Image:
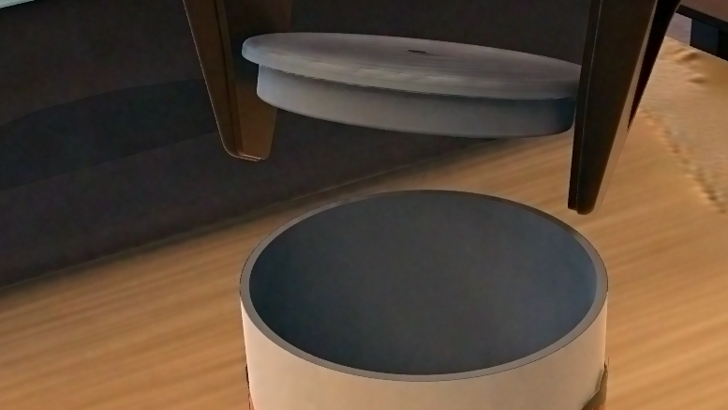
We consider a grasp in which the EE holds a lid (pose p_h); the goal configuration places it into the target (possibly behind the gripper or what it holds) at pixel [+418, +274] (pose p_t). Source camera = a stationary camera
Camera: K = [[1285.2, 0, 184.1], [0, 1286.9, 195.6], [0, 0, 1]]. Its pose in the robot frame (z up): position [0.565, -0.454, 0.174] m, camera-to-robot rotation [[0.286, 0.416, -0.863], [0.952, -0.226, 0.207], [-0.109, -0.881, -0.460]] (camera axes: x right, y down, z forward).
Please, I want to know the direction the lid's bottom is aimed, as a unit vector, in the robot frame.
[0.19, -0.25, -0.95]
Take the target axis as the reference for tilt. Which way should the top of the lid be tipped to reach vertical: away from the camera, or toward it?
toward
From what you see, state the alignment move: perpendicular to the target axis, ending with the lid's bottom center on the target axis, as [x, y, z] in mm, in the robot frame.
[19.4, -8.7, 0.0]
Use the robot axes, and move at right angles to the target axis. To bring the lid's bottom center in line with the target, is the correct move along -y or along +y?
-y
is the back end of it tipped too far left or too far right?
right
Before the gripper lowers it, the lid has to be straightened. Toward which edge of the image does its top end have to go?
Left
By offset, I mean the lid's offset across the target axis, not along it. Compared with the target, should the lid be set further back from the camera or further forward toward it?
Further forward
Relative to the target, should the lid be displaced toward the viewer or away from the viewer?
Toward the viewer
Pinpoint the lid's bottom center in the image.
[411, 108]
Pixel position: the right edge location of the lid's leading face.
[570, 124]
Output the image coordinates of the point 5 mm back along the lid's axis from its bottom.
[415, 70]
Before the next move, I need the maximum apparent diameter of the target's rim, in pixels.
348 px
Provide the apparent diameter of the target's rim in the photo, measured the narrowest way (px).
181 px
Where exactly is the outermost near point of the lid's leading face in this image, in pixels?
[419, 134]
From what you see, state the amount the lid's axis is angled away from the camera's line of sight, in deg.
82 degrees
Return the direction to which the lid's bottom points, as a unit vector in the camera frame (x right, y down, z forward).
[-0.08, 0.97, 0.23]
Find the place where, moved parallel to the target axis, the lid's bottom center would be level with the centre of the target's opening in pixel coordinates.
[413, 193]
